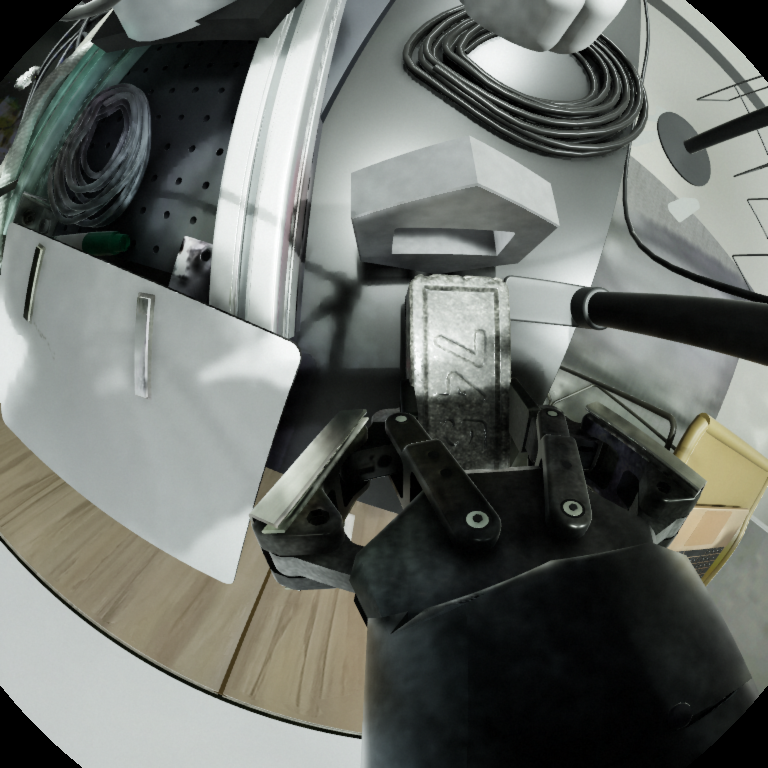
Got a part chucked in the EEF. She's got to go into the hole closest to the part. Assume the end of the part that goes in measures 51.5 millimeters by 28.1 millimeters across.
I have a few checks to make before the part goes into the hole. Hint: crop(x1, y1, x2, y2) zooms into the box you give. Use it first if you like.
crop(270, 150, 590, 470)
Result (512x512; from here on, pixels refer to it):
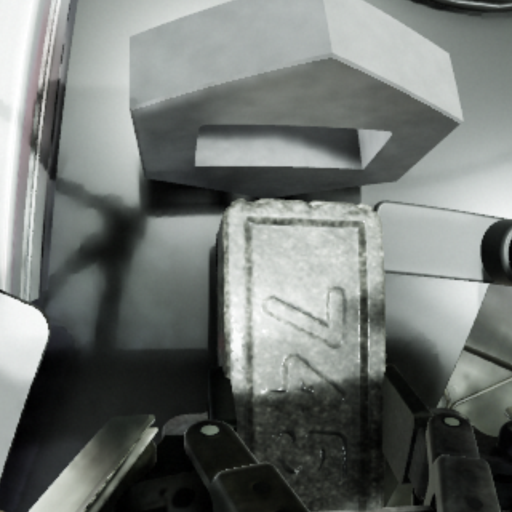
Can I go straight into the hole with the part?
No. Shift the part 31.7 mm toward the camera. Then guide it straight in.
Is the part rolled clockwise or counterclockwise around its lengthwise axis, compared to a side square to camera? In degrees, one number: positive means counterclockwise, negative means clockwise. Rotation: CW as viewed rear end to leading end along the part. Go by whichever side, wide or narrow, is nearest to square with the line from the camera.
-12
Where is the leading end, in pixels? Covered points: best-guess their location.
[294, 208]
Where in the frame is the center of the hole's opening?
[289, 147]
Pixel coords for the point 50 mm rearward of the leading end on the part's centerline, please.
[300, 360]
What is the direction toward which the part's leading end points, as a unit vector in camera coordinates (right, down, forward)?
[-0.02, -1.00, -0.02]
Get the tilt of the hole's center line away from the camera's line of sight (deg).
67 degrees
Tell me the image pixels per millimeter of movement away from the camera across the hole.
1.4
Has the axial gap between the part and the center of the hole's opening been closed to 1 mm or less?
no
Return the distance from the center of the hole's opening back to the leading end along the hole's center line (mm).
8.3 mm
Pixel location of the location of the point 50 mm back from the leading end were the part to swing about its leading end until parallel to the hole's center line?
[302, 360]
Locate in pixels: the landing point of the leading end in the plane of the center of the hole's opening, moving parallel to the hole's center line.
[292, 184]
